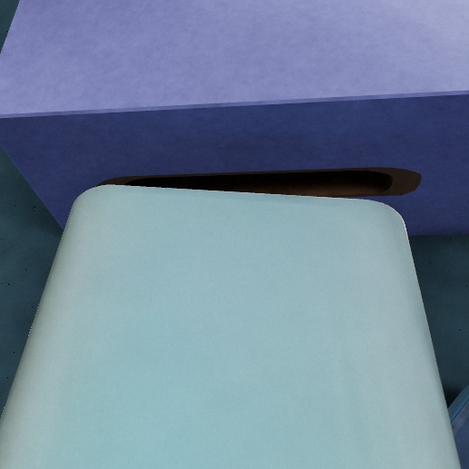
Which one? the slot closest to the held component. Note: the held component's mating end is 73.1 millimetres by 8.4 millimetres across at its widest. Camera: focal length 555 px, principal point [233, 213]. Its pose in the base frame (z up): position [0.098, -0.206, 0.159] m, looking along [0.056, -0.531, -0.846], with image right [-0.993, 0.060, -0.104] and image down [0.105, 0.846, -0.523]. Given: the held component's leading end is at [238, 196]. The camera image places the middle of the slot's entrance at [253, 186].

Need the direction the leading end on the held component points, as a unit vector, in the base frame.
[-0.07, -0.98, -0.20]
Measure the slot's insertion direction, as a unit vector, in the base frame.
[-0.10, -1.00, 0.00]
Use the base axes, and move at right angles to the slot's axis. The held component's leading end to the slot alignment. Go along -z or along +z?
-z
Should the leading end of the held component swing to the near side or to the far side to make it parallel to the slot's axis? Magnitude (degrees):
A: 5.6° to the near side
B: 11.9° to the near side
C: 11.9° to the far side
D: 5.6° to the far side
B
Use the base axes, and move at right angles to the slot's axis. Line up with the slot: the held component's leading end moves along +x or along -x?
-x
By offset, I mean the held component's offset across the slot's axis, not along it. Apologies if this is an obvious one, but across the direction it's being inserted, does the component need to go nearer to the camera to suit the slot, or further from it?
further
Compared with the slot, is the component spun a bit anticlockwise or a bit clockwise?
clockwise
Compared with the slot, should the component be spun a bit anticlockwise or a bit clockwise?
anticlockwise
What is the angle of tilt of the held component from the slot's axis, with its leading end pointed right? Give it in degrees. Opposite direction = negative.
-0.5
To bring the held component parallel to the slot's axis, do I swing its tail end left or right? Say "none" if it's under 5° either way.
none
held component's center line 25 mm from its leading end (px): [235, 287]
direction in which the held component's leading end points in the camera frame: [0.03, -0.73, 0.69]
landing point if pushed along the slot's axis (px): [240, 130]
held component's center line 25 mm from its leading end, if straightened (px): [234, 299]
